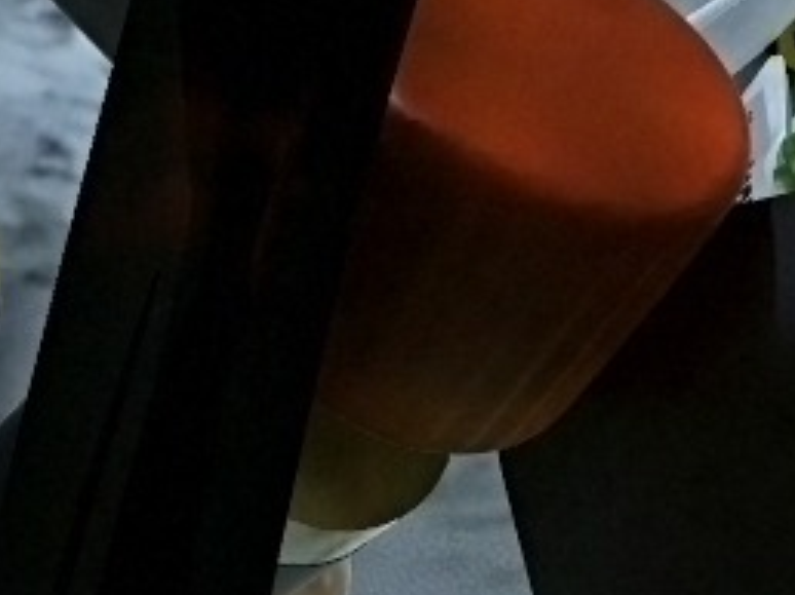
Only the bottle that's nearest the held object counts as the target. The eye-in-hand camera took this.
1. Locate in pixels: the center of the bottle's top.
[337, 408]
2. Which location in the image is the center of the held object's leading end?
[426, 295]
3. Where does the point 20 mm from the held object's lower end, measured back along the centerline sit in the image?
[554, 72]
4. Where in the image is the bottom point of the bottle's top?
[333, 532]
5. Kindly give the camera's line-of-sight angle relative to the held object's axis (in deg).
42.0°
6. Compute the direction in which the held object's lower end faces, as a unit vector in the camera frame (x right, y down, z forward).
[-0.33, 0.67, 0.67]
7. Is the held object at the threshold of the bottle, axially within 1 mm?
No
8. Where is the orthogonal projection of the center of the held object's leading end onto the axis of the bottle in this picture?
[418, 314]
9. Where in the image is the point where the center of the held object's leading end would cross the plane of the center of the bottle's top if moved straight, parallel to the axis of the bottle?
[344, 392]
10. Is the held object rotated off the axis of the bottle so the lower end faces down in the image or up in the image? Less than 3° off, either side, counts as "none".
Down
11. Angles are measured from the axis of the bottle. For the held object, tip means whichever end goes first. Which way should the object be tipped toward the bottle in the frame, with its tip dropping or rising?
rising
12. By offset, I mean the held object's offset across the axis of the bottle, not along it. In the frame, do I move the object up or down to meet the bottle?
down
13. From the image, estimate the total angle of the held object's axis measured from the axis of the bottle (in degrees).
10.1°
